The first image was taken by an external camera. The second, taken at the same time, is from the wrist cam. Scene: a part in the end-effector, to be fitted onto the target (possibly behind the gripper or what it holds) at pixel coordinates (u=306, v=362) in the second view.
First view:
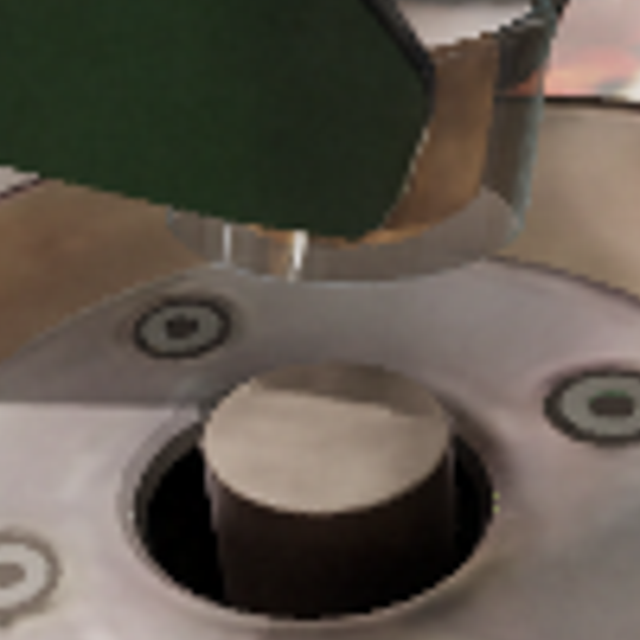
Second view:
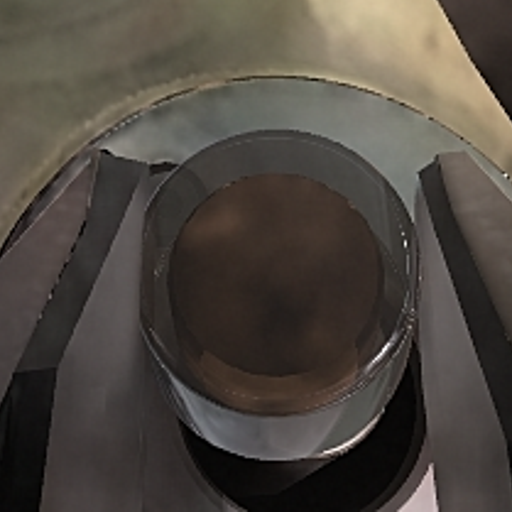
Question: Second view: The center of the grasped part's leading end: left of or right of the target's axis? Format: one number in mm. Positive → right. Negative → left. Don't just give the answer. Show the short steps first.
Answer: Leading end at (277, 321), target at (306, 362)
Gap along the axis ≈ 16.5 mm
Pushed straight on, it lands at (239, 358)
Its miss has a component of 67.0 px left
Scale that way ≈ 9.71 px/mm
Offset = 67.0 / 9.71 = 6.9 mm
Final answer: -6.9
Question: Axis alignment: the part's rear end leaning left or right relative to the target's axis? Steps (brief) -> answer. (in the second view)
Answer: Leading end at (277, 321)
10 mm back along its center line: (276, 287)
If it were straight, that would be at (303, 294)
The difference has a component of 26.7 px left
At about 11.24 px/mm, that's 26.7 / 11.24 = 2.4 mm
Its rear end leans asin(2.4 / 10) = 14° that way, so its leading end points right
Final answer: Left
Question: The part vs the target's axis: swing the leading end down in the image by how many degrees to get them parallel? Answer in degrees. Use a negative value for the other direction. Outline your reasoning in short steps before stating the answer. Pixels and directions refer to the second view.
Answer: Leading end at (277, 321)
10 mm back along its center line: (276, 287)
If it were straight, that would be at (303, 294)
The difference has a component of 6.5 px up in the image
At about 11.68 px/mm, that's 6.5 / 11.68 = 0.6 mm
Its rear end leans asin(0.6 / 10) = 3° that way, so its leading end points down in the image
Final answer: -3
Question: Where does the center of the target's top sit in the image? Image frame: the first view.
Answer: (321, 430)
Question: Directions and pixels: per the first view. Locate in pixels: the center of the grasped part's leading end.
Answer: (337, 219)
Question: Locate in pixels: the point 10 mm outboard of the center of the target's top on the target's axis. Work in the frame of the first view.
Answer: (311, 338)
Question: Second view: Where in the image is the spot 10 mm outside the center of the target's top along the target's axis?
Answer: (331, 341)
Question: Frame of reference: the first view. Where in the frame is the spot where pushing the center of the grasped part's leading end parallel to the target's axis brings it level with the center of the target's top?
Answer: (351, 376)
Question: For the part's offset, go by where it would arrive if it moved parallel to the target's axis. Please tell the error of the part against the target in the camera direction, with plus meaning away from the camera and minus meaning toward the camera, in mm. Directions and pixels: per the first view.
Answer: +6.4 mm
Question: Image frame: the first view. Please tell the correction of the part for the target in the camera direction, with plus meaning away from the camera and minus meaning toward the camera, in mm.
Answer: -6.4 mm
